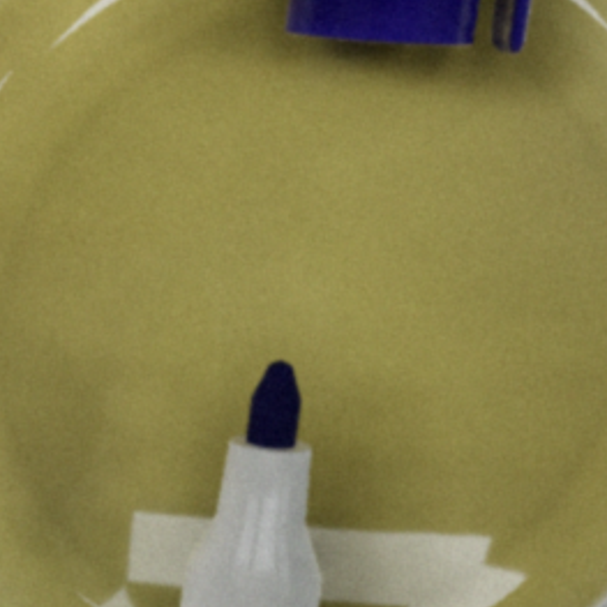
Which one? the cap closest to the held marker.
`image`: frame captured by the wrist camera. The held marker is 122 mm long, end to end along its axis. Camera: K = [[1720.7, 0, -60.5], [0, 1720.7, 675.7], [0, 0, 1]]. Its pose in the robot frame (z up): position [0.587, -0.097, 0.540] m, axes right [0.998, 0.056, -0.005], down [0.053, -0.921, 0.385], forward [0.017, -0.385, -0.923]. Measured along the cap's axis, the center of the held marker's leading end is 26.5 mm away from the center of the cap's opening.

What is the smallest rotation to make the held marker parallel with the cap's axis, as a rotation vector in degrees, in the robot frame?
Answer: [3, 0, 1]
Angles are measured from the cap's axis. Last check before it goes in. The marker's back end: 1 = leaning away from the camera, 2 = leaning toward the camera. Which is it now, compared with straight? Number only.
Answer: 2
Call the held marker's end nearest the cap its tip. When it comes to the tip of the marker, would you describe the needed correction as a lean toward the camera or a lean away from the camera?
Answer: Toward
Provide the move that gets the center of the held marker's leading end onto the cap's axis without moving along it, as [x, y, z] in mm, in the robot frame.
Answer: [5.6, 0.0, -5.6]
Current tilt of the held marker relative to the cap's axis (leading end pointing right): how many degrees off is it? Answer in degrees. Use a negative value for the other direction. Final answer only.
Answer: 0
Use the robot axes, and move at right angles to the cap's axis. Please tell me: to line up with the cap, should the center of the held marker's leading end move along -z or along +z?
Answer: -z
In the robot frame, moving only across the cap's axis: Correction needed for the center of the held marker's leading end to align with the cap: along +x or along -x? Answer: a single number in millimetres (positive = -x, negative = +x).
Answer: -6
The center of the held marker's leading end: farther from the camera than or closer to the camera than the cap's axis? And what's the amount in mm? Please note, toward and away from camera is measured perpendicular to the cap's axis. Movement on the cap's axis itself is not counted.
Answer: Hard to tell from this view: probably between 14 mm closer and 8 mm farther. I'd look again from closer, or from another side.
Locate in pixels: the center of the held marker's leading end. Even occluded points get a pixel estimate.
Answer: (281, 359)
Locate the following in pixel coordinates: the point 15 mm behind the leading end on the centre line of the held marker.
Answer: (259, 524)
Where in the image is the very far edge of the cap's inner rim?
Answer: (376, 37)
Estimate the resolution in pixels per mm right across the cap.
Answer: 12.0
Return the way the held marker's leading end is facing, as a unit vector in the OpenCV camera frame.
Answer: [0.07, -0.94, -0.34]
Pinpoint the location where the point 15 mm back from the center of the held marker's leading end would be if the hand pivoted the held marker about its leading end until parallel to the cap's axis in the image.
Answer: (259, 522)
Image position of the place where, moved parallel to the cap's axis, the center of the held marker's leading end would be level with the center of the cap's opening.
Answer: (324, 39)
